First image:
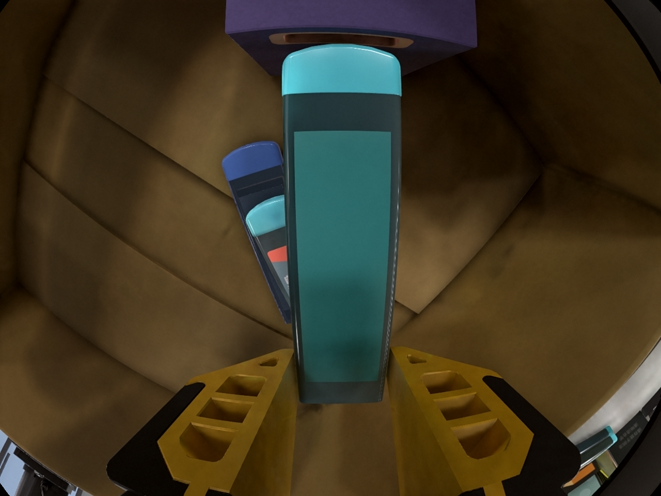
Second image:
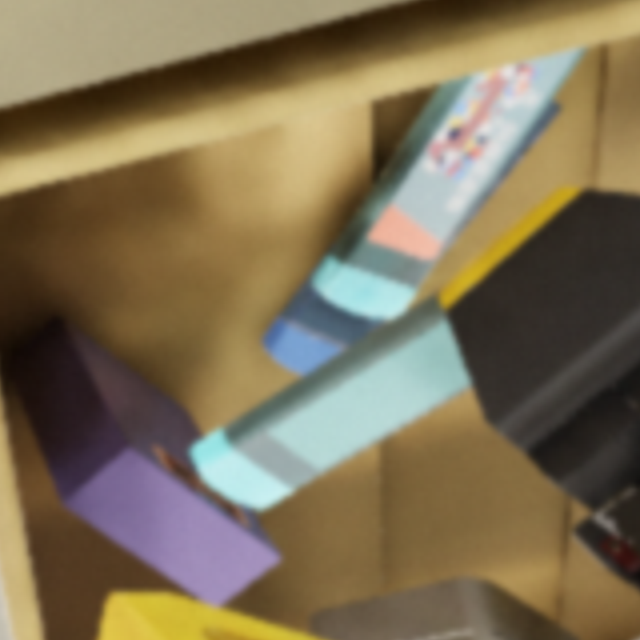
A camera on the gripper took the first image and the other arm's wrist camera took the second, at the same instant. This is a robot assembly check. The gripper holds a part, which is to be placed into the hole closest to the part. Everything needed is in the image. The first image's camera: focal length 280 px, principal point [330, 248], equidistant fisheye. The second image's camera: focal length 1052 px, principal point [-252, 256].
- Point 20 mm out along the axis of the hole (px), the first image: [341, 104]
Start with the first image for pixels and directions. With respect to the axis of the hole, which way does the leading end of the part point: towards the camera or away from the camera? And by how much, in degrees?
Away, 10 deg
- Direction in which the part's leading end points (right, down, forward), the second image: [-0.60, 0.61, 0.51]
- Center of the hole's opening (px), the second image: [202, 486]
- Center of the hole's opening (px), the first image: [341, 38]
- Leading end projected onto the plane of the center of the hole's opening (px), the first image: [341, 36]
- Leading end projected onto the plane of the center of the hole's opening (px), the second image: [206, 492]
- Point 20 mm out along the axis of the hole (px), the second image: [254, 443]
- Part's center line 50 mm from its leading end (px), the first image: [342, 226]
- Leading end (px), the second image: [216, 485]
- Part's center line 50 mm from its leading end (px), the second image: [367, 392]
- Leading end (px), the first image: [341, 47]
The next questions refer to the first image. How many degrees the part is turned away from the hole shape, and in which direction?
4° counterclockwise
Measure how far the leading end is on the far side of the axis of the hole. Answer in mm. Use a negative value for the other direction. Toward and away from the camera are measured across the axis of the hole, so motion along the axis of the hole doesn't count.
-2.6
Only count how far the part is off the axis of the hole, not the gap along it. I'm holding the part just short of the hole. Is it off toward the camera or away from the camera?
It's off toward the camera.
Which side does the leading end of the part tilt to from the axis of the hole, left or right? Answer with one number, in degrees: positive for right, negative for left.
-1
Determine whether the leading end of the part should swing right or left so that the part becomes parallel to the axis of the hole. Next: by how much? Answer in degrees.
Right, 1 deg
